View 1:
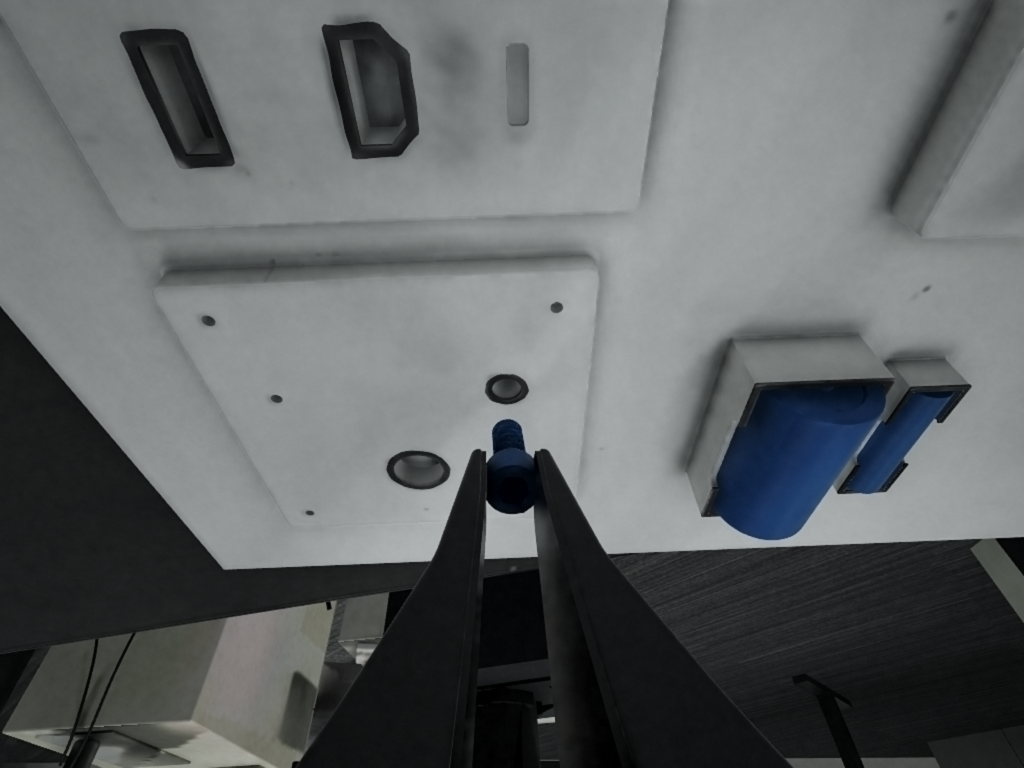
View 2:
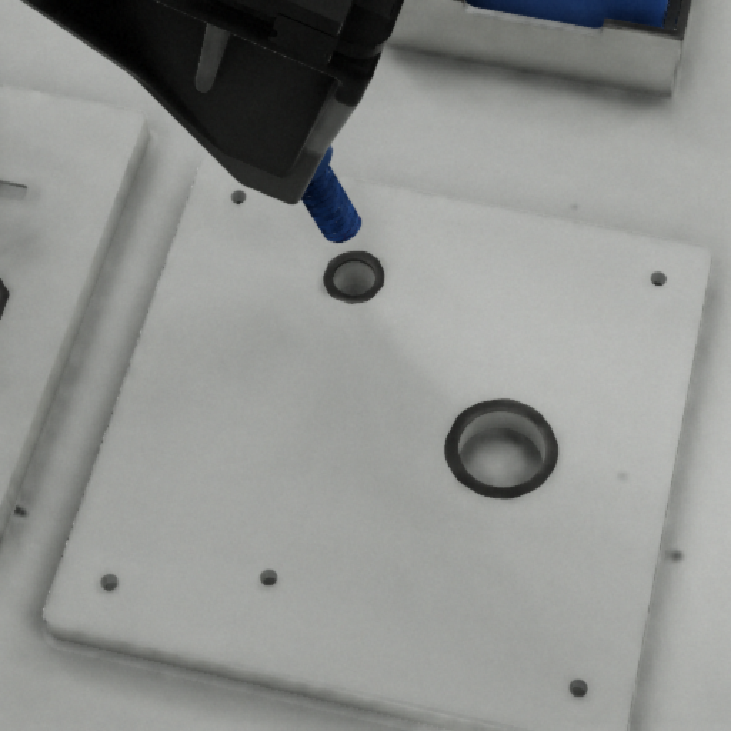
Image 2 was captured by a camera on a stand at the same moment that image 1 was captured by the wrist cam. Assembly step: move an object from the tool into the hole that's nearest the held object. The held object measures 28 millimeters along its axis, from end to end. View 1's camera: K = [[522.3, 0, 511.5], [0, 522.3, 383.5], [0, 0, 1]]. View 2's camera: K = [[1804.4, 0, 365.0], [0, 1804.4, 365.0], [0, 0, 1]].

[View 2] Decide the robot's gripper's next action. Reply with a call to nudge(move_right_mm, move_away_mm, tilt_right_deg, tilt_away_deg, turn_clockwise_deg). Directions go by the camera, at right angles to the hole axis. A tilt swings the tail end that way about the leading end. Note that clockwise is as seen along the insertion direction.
nudge(1.8, -0.3, 22, -8, 0)
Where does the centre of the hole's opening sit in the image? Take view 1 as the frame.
(506, 389)
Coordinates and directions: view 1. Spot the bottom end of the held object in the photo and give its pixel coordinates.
(507, 432)
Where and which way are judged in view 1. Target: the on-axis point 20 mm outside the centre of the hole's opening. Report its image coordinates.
(508, 441)
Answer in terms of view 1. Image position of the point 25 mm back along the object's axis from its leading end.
(509, 480)
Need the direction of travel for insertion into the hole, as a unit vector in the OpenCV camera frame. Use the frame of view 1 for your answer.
[-0.03, -0.69, 0.72]
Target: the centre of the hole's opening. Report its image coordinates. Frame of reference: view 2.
(354, 277)
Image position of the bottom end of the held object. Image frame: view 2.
(342, 227)
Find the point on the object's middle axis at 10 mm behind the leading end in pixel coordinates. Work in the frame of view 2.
(322, 197)
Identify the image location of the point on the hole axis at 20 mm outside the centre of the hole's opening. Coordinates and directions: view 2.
(351, 223)
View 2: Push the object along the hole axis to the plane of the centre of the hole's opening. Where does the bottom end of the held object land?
(345, 276)
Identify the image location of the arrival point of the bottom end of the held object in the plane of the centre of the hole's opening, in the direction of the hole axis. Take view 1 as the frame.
(505, 385)
